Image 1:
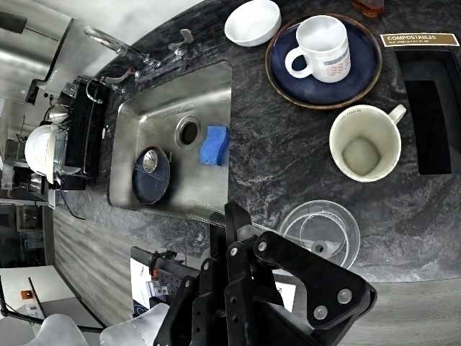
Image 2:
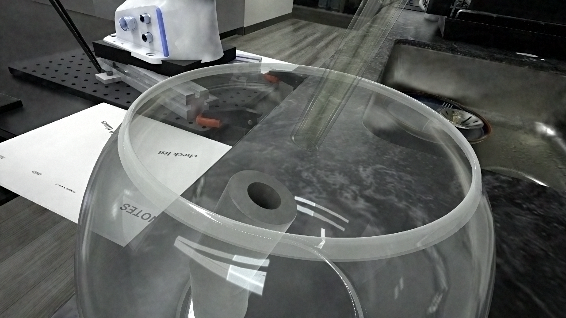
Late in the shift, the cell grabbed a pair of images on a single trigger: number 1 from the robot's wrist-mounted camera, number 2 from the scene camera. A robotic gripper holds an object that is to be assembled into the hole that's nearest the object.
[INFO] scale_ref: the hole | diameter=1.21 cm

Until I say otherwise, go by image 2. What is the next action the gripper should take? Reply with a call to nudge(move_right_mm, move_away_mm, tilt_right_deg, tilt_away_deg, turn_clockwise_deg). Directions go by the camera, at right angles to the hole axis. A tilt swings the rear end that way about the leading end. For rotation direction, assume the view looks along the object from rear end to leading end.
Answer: nudge(-1.8, -9.3, 2, -2, 0)
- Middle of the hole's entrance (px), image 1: (319, 248)
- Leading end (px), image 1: (309, 245)
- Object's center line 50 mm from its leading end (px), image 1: (295, 242)
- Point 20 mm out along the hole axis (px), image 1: (315, 247)
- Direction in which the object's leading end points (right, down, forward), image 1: [0.62, 0.37, 0.69]
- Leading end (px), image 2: (303, 142)
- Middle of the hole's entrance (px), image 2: (264, 195)
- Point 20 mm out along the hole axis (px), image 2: (293, 148)
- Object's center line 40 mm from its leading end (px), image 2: (373, 20)
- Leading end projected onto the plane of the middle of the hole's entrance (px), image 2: (277, 184)
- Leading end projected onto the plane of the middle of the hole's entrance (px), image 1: (313, 247)
